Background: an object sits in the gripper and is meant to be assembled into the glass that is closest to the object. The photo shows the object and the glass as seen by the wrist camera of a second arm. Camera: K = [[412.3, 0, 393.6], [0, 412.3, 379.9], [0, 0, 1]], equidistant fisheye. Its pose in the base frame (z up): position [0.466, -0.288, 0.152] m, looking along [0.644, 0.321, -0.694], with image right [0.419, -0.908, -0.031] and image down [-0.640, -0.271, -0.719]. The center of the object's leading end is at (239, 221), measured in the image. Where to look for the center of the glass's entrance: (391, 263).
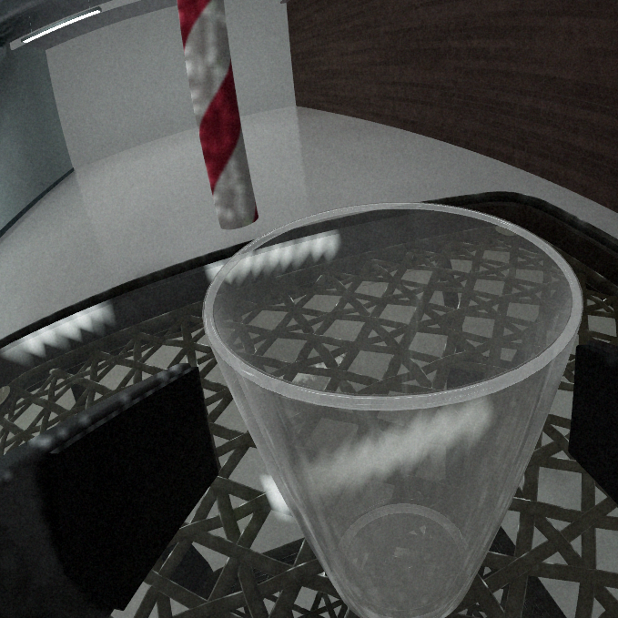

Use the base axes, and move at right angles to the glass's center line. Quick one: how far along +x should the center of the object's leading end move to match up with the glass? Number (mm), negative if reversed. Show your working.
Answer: Move right ≈ 22.7 mm, along [0.61, -0.79, 0.00]
Move to the far side ≈ -11.7 mm, along [0.79, 0.61, 0.00]
x: 22.7 × 0.61 + -11.7 × 0.79 = 4.6 mm
So: +4.6
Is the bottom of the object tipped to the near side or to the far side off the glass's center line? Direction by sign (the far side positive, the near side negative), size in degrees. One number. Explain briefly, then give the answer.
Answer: If it were straight, the object would be seen about 71° from end-on
It's seen about 71° from end-on
Its rear end leans 71 - 71 = 0°
So: 0
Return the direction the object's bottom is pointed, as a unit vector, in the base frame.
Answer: [0.01, 0.00, -1.00]
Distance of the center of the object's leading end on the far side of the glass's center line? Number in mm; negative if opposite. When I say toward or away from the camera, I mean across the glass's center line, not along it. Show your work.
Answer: Bottom at (239, 221), glass at (391, 263)
Gap along the axis ≈ 6.5 mm
Pushed straight in, it lands at (247, 255)
Its miss has a component of 31.4 px to the far side
Scale that way ≈ 2.68 px/mm
Offset = 31.4 / 2.68 = 11.7 mm
So: +11.7
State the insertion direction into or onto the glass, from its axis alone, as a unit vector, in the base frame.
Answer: [0.00, 0.00, -1.00]
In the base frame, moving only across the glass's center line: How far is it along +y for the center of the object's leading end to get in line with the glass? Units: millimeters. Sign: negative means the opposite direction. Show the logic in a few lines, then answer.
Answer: Move right ≈ 22.7 mm, along [0.61, -0.79, 0.00]
Move to the far side ≈ -11.7 mm, along [0.79, 0.61, 0.00]
y: 22.7 × -0.79 + -11.7 × 0.61 = -25.1 mm
So: -25.1
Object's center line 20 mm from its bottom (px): (215, 104)
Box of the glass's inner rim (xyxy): [216, 204, 570, 392]
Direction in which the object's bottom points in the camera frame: [0.04, 0.71, 0.70]
